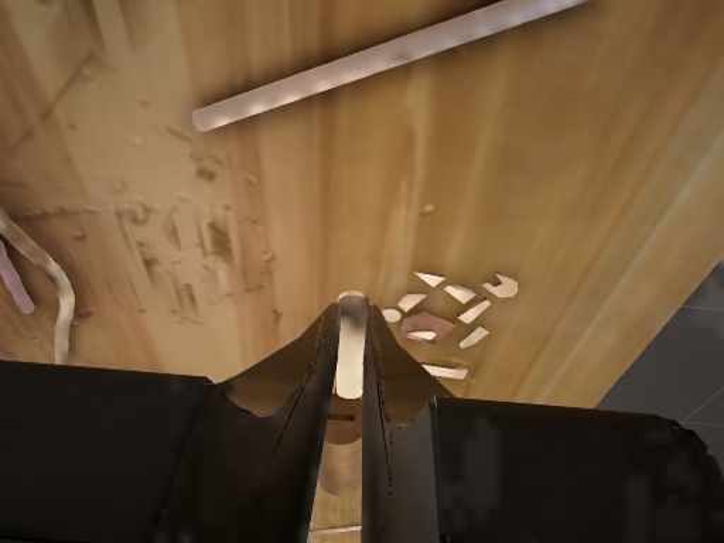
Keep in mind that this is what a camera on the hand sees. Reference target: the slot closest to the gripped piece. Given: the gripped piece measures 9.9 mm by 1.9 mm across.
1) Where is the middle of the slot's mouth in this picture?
(341, 417)

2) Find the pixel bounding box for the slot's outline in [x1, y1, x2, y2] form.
[327, 413, 354, 421]

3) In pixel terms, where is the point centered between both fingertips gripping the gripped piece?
(353, 299)

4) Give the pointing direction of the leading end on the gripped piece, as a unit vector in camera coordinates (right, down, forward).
[-0.05, 0.70, 0.71]

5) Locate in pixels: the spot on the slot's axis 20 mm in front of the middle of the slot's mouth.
(341, 391)

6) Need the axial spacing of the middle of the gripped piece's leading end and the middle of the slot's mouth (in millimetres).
12.8

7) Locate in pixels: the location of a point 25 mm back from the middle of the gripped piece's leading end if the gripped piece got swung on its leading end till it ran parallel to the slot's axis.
(350, 360)

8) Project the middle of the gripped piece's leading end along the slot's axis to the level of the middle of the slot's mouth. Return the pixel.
(348, 412)

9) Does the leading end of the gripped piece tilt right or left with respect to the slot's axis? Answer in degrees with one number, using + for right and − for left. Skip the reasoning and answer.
-1

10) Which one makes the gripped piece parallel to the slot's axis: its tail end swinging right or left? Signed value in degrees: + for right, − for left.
-1

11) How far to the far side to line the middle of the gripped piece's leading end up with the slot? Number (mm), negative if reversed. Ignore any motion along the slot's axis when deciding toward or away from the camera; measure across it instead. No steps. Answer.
-2.1

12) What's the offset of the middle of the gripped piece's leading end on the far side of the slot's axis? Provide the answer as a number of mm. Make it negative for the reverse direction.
2.1
